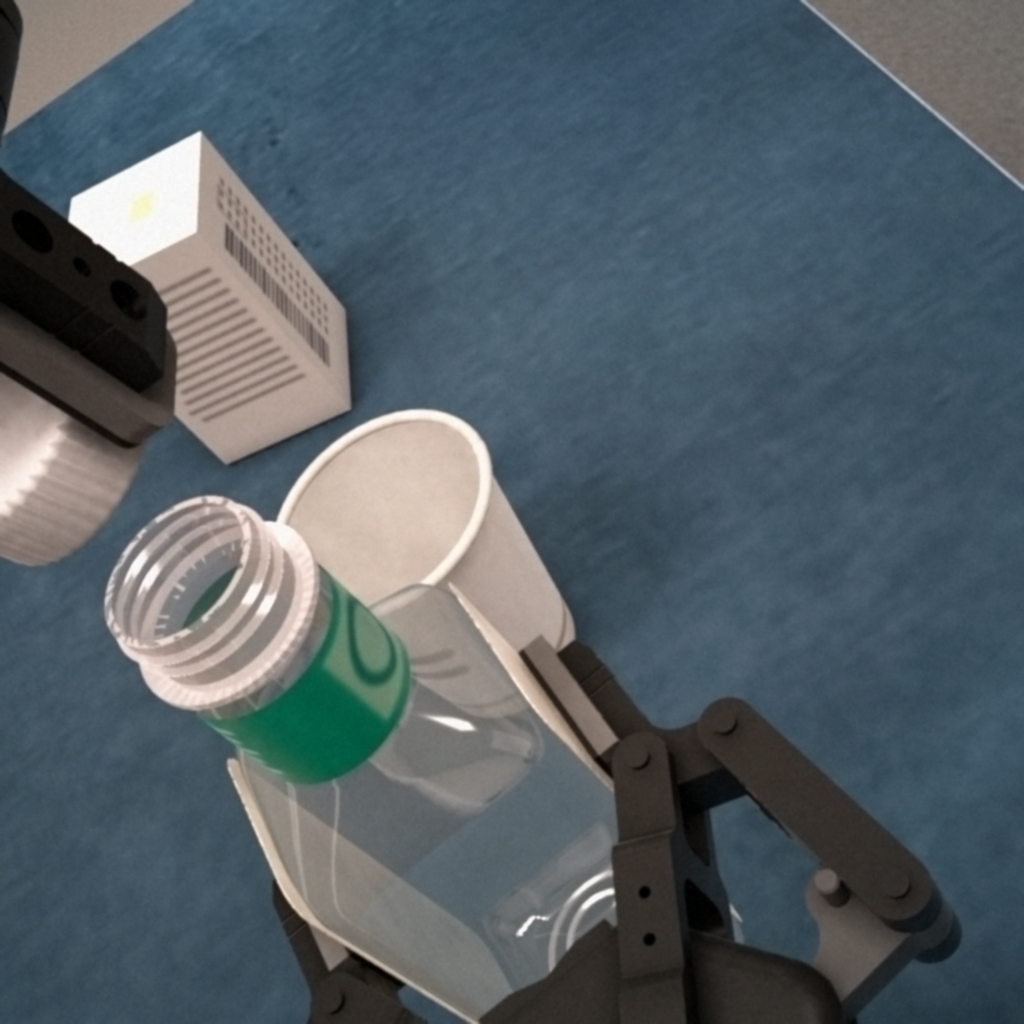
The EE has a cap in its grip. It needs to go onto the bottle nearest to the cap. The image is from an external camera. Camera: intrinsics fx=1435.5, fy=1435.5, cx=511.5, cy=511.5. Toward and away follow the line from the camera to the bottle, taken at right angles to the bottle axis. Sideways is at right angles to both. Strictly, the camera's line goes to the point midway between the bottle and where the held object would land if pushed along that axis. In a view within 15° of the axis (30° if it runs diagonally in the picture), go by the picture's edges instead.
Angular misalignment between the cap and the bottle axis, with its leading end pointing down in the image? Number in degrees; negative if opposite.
-14
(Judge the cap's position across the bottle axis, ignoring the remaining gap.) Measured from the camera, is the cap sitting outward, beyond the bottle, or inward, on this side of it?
Inward
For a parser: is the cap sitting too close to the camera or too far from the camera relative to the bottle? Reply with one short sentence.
It is too close to the camera.
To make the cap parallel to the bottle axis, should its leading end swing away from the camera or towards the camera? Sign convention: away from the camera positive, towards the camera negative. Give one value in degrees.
+1
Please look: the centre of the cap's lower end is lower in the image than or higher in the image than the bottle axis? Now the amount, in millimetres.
higher, 3.2 mm
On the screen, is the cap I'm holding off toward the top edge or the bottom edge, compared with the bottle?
top
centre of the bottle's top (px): [176, 569]
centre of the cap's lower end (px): [73, 454]
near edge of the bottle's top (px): [220, 607]
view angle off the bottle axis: 52 deg
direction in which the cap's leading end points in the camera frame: [0.59, 0.35, 0.72]
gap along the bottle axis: 31.6 mm
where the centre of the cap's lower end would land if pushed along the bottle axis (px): [195, 560]
